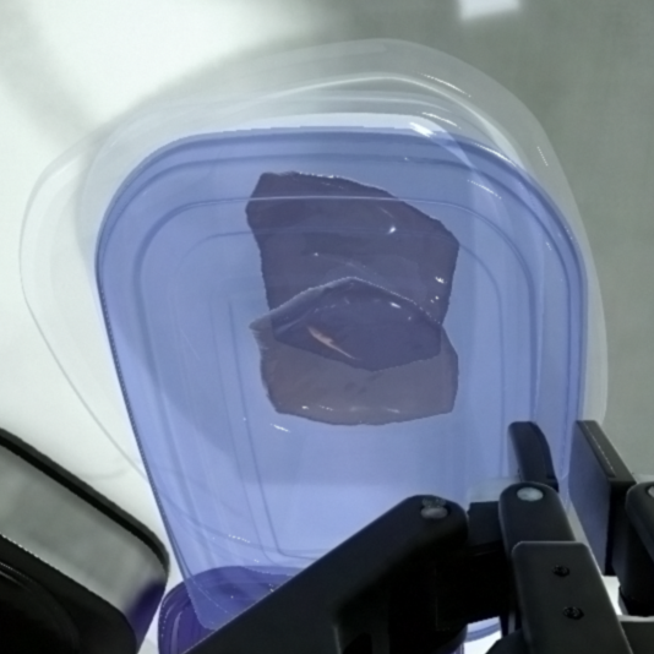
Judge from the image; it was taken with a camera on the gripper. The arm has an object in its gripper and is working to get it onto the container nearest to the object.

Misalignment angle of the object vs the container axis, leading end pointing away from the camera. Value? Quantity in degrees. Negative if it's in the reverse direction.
1
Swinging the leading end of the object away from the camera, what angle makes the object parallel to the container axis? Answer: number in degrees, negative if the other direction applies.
-1
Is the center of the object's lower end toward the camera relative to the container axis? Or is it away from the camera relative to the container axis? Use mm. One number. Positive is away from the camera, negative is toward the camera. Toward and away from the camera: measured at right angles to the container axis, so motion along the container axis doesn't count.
7
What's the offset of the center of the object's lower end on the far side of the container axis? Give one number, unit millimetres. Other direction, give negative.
7
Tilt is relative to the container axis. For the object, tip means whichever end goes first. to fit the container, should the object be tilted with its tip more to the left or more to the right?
left
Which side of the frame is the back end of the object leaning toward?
Left
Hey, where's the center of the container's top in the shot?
[326, 395]
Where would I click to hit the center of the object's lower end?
[350, 441]
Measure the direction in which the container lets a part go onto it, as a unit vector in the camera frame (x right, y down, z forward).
[0.03, -0.54, 0.84]
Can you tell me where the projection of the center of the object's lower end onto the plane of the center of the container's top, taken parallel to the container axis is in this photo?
[353, 422]
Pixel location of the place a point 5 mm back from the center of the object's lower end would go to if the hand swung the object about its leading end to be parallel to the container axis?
[347, 453]
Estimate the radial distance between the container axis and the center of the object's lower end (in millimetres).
11
